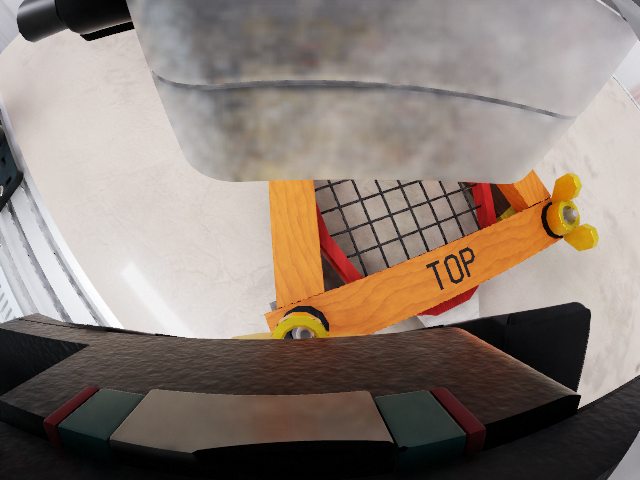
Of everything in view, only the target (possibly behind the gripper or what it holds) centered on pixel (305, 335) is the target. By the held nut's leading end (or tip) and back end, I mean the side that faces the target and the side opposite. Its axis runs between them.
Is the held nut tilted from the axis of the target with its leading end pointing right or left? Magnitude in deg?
Hard to tell from this view: probably between 16° left and 32° right. A closer look or another angle would help.
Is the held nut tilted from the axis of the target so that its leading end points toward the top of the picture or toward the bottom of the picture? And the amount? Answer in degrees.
Can't tell exactly from this view: probably between 11° up and 37° down. I'd look again from closer, or from another side.
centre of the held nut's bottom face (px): (300, 338)
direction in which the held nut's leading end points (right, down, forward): [-0.07, 0.13, 0.99]
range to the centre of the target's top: 14.2 cm
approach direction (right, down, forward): [-0.06, 0.20, 0.98]
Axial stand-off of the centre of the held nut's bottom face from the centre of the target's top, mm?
Can't tell exactly from nearly end-on: about 5 to 20 mm. A look from the side would help.
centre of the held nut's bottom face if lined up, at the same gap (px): (305, 337)
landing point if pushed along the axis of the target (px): (300, 335)
